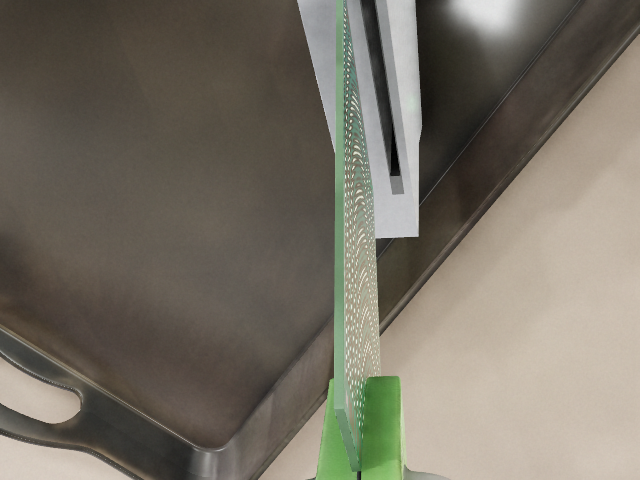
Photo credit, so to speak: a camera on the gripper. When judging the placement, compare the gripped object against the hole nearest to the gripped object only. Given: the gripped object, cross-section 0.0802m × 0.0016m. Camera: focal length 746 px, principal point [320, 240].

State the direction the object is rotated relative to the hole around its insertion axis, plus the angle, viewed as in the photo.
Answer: clockwise, 2°

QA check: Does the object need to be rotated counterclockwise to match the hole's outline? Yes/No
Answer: Yes

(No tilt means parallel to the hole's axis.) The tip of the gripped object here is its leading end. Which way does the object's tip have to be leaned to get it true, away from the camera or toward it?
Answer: Toward

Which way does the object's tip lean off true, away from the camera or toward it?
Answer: Away

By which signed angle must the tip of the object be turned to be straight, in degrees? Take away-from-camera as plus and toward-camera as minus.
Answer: -5°

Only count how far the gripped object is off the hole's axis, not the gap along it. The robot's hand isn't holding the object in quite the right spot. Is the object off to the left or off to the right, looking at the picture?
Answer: It's off to the left.

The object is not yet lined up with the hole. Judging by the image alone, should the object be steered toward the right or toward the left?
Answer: Toward the right

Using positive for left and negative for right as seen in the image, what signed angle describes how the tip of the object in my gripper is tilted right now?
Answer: 4°
